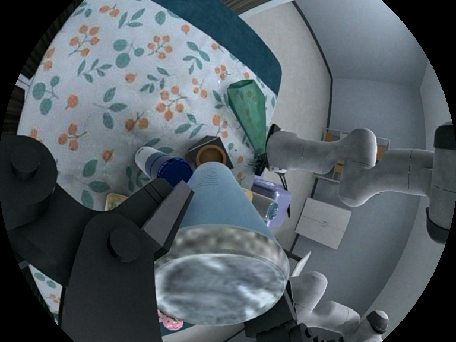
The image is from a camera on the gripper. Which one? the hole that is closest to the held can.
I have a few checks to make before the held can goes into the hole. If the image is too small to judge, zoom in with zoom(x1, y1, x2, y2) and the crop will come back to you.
zoom(60, 92, 310, 342)
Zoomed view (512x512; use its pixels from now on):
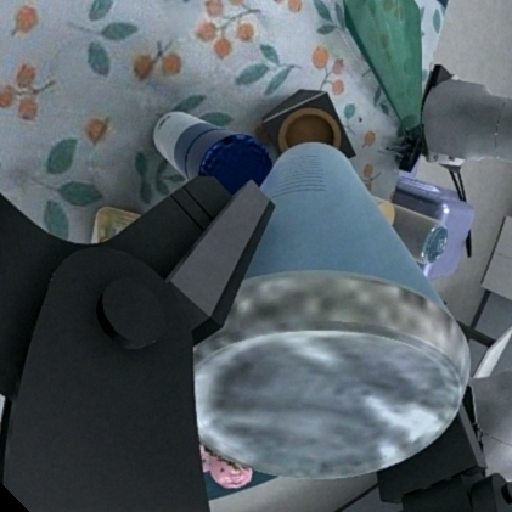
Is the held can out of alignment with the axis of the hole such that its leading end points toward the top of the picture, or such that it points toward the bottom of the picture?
down
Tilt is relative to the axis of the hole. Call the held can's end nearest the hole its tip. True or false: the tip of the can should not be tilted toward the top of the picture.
False
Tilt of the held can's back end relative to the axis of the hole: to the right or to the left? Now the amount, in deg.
1.0° left
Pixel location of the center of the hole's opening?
(309, 139)
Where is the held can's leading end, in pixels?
(312, 185)
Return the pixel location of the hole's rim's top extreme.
(309, 113)
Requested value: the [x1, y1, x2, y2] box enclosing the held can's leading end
[269, 142, 356, 226]
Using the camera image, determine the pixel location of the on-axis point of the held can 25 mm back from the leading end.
(313, 198)
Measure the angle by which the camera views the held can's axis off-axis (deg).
15.3
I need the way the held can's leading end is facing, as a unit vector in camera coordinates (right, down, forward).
[-0.10, -0.19, 0.98]
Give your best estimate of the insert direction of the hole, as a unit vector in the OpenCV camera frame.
[-0.11, -0.24, 0.96]
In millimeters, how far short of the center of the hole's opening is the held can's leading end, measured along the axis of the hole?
Can't tell exactly when looking along the axis: roughly 144 to 179 mm. A look from the side would help.
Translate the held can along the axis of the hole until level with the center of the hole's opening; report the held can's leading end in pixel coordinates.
(310, 139)
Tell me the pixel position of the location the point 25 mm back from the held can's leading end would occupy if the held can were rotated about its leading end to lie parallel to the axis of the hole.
(314, 201)
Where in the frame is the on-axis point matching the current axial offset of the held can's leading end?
(312, 184)
